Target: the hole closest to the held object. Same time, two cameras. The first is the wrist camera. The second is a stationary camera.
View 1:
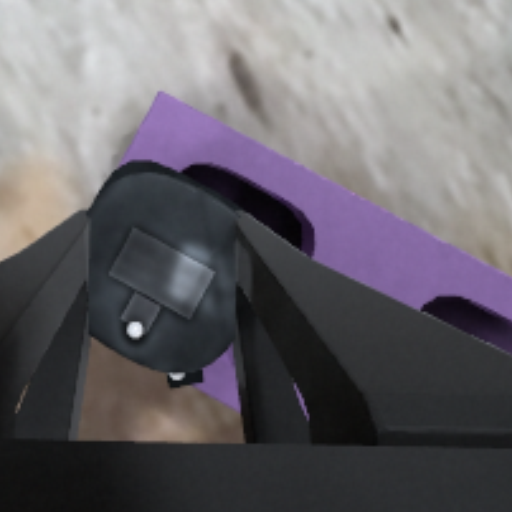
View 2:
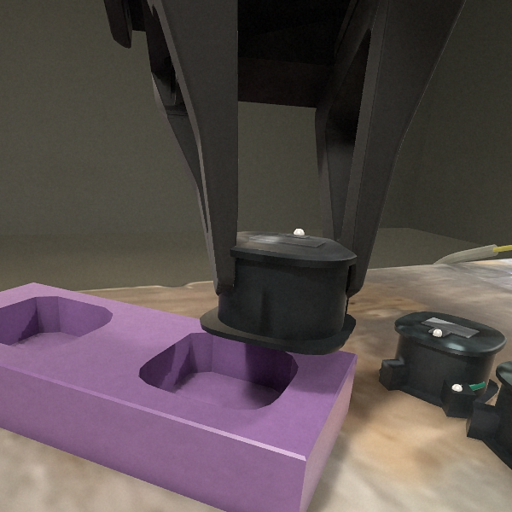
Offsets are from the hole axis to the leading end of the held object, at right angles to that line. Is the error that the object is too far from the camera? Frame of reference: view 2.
Yes
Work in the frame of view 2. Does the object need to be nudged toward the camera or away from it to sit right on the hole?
Toward it
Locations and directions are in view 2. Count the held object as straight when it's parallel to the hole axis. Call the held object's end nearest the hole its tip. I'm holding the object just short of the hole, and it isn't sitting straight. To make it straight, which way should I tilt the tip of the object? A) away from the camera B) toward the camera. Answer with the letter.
A
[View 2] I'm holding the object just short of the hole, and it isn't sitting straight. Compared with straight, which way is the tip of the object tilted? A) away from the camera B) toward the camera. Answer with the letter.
B
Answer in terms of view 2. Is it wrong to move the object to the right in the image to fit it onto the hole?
Yes
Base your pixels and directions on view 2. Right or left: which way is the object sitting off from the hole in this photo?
right
